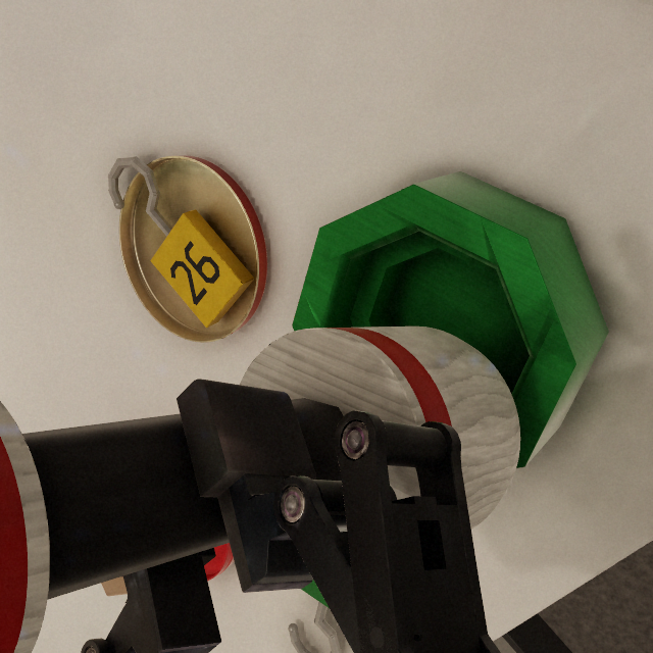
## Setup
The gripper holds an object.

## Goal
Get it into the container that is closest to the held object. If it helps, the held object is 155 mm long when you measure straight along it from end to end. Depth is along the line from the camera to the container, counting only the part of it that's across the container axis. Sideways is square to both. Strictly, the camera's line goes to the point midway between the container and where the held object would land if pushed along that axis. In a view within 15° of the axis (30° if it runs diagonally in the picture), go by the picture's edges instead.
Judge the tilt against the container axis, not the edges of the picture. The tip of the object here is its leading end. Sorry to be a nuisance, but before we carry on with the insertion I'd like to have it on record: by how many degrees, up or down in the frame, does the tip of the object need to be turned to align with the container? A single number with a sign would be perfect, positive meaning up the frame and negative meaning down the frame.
+15°
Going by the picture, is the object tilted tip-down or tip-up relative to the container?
tip-down
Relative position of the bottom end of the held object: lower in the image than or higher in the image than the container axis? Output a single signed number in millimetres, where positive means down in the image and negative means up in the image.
20
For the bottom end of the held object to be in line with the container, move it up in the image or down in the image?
up
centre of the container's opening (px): (417, 342)
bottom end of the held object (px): (431, 429)
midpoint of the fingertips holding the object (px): (187, 447)
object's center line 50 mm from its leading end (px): (302, 457)
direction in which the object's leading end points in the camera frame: [0.63, -0.01, 0.78]
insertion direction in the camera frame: [0.56, -0.27, 0.78]
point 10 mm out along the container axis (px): (398, 354)
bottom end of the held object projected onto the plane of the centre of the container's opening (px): (446, 416)
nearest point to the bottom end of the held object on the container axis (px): (401, 352)
